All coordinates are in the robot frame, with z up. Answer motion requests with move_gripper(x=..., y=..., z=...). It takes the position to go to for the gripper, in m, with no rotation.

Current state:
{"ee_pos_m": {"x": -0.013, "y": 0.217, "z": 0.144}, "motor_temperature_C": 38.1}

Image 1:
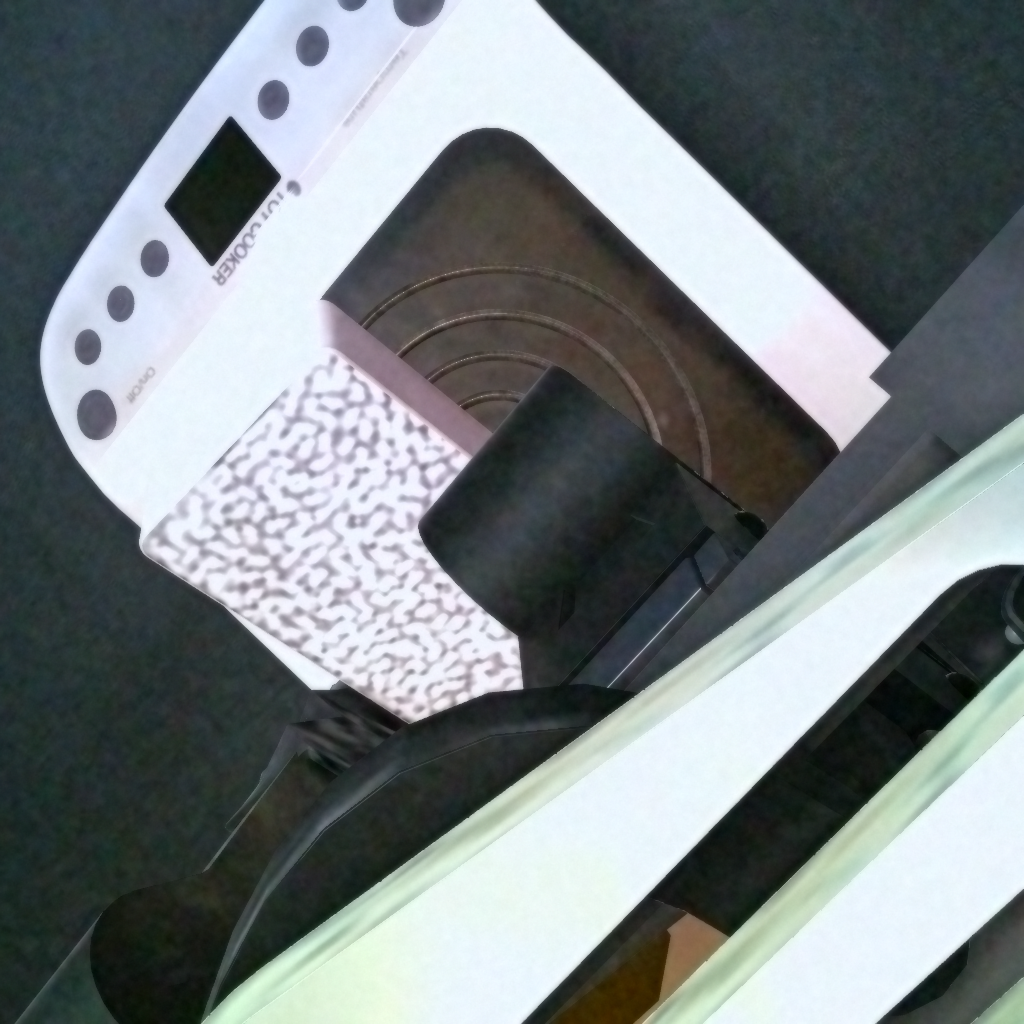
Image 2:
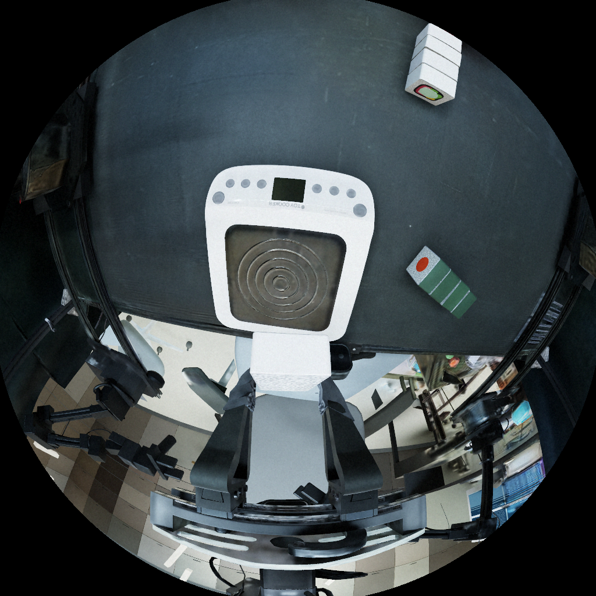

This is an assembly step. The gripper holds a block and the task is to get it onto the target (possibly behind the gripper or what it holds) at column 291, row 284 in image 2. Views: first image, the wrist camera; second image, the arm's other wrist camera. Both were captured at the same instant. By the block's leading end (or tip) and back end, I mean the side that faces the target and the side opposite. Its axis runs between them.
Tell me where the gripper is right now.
{"x": -0.013, "y": 0.217, "z": 0.144}
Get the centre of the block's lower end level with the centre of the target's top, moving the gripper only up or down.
move_gripper(x=-0.013, y=0.217, z=0.054)
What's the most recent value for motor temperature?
38.1 C
